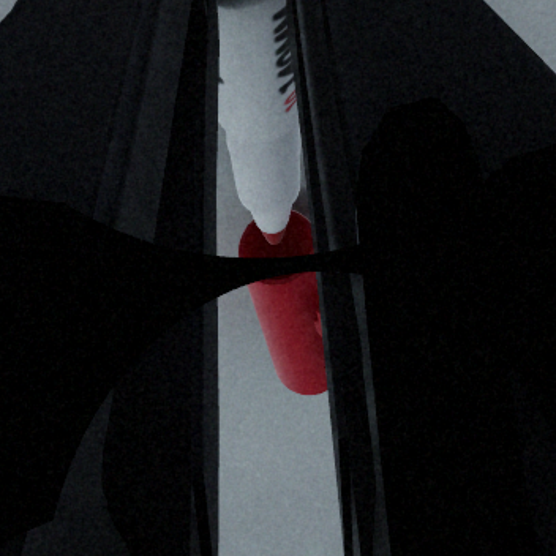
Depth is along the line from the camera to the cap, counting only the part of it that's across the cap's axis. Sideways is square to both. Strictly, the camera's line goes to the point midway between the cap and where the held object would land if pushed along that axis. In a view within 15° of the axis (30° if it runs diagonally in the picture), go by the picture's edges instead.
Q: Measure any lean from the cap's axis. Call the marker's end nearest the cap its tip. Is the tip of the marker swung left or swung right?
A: It's swung left.
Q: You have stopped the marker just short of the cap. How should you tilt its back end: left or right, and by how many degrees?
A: Left, 5°
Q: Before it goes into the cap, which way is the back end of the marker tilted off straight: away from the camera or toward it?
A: The back end is tilted 2° toward the camera.
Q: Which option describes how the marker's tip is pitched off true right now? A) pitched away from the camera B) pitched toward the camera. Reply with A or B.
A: A
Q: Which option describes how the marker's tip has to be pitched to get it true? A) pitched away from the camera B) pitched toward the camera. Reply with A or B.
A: B
